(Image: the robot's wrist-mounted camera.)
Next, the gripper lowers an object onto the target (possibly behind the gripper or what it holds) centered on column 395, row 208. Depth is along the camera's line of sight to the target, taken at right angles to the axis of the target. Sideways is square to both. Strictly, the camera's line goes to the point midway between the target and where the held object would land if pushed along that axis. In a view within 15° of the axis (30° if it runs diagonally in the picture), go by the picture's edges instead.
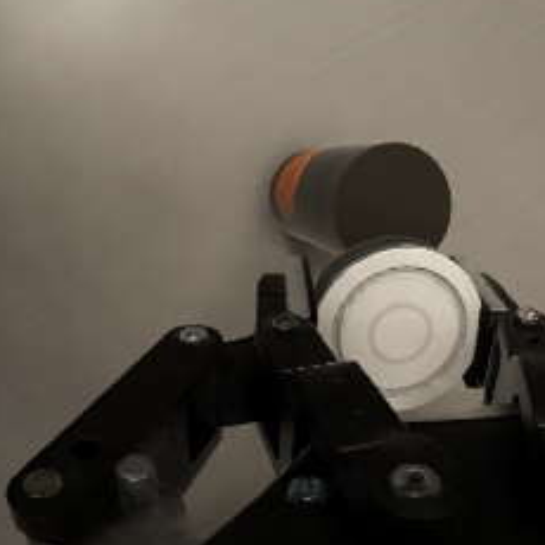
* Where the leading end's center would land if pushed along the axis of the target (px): (340,287)
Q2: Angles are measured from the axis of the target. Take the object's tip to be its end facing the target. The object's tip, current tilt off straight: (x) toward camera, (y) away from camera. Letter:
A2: y
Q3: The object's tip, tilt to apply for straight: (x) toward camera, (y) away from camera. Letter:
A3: x
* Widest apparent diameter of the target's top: 130 px
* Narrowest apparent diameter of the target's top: 116 px
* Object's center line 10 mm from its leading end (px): (397,329)
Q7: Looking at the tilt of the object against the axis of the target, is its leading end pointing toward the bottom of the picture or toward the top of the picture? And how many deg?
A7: Up, 9°
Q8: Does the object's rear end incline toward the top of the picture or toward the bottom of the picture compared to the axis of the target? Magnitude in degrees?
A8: Down, 9°
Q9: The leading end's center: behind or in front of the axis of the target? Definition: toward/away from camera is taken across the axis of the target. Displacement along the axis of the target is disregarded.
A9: In front
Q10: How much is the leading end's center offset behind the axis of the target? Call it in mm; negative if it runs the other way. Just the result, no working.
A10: -8
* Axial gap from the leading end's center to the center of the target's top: 36 mm
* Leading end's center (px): (388,315)
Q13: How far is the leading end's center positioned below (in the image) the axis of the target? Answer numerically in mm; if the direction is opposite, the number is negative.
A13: +28
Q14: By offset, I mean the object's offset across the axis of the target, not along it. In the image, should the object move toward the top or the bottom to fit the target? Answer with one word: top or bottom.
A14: top
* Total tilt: 12°
